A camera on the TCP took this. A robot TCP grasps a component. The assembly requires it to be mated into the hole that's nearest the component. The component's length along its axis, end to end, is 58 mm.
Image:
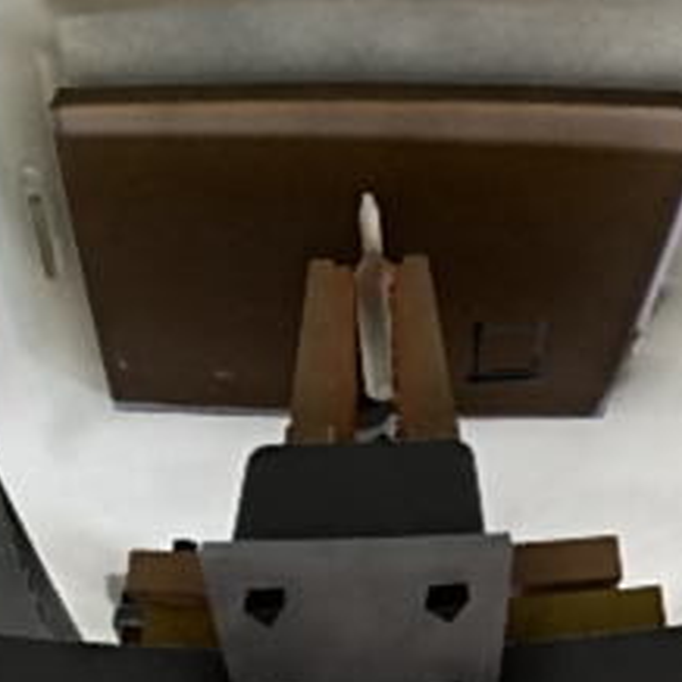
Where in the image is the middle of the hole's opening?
(360, 403)
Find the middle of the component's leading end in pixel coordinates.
(384, 391)
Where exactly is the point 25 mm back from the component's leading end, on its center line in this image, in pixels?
(378, 319)
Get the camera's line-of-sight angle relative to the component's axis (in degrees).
34°
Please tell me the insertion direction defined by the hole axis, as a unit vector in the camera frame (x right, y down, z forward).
[0.11, 0.75, 0.65]
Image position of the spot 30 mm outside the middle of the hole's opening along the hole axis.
(351, 312)
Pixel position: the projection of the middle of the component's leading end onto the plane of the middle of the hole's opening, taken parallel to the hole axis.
(386, 422)
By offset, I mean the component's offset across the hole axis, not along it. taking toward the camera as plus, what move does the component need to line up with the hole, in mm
-6 mm
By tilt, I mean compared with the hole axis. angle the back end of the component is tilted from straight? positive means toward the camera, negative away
+5°
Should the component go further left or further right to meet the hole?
left
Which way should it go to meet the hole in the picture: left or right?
Left
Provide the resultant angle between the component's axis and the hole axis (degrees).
5°
